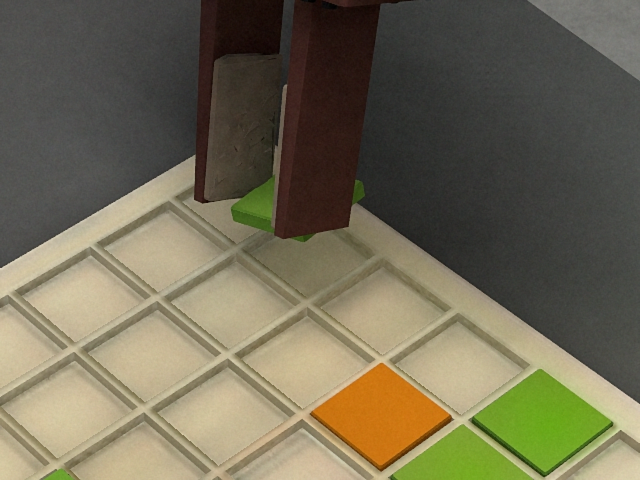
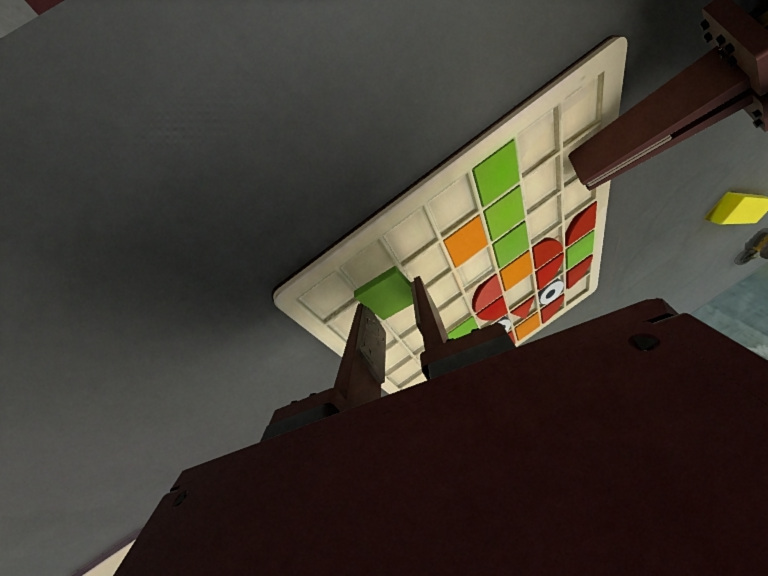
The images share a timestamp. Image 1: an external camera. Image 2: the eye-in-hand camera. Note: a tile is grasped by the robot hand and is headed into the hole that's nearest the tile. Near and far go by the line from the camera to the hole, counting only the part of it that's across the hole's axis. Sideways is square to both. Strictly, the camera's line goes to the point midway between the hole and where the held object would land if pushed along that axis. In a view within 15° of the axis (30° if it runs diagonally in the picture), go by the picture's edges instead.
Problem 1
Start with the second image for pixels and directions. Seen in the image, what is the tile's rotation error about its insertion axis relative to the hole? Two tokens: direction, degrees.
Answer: anticlockwise 8.6
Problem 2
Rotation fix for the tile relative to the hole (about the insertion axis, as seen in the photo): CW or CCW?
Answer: CW
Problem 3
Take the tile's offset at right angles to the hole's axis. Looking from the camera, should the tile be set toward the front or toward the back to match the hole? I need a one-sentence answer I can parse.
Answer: It should be set toward the front.
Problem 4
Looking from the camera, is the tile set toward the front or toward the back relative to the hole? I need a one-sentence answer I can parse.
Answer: It is set toward the back.
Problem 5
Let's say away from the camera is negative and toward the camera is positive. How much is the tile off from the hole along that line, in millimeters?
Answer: -4.3 mm
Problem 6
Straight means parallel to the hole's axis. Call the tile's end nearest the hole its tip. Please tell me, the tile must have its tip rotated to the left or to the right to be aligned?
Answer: To the left.
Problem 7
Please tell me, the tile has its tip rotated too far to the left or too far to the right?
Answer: Too far to the right.
